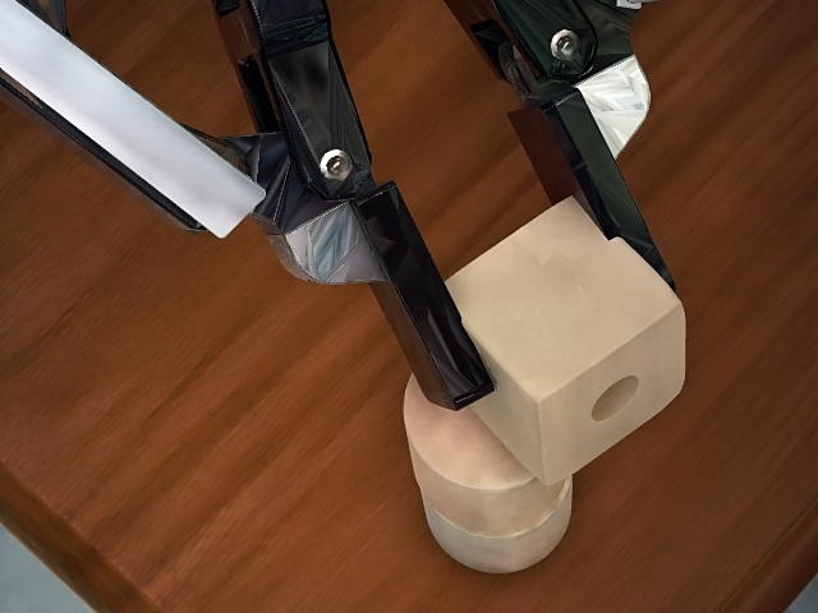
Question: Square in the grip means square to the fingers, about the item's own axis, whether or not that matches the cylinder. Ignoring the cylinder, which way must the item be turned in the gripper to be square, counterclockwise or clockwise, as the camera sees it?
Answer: It must be turned clockwise in the gripper.
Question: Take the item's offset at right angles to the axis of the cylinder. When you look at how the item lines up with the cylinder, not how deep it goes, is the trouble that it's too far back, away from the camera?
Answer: Yes
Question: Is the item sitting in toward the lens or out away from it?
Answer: out
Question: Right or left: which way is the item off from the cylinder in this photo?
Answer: It's off to the right.
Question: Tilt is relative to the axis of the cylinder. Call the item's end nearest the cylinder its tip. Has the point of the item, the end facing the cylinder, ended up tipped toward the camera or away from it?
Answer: Toward the camera
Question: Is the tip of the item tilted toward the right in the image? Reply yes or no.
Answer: yes
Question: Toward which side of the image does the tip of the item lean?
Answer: Right
